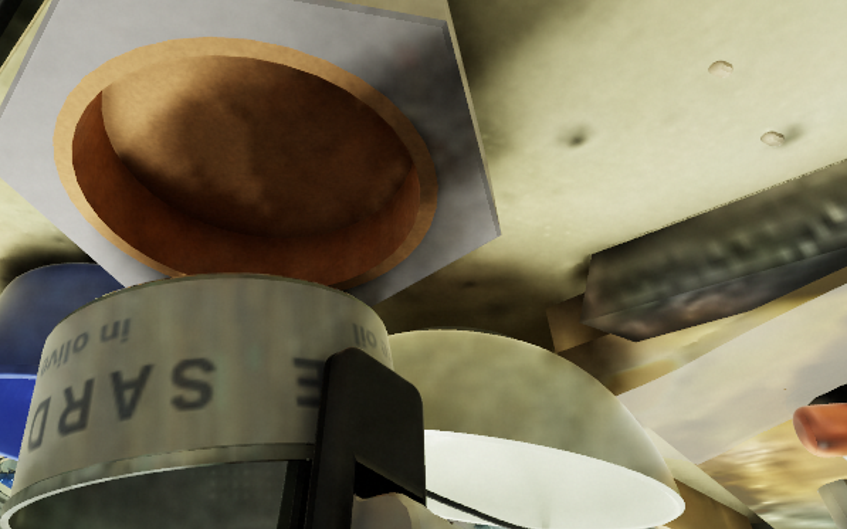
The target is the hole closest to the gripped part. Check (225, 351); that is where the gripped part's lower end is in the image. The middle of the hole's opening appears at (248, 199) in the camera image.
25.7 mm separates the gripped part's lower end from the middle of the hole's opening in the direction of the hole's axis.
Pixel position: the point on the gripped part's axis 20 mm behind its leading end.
(224, 436)
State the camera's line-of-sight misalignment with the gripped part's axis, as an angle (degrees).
68
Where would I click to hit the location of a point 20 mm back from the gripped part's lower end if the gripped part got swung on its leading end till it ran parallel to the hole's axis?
(208, 434)
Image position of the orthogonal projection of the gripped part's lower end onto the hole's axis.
(228, 289)
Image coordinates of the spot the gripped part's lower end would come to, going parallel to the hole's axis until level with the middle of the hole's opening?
(243, 266)
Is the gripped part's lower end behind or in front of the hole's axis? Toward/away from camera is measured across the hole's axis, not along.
Behind
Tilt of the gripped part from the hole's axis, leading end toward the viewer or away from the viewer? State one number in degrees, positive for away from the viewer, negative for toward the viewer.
-2
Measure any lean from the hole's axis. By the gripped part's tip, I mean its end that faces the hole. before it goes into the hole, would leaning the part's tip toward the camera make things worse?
yes
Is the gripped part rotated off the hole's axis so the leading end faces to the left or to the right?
Left
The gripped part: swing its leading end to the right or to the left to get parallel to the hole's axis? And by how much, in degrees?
10 degrees right
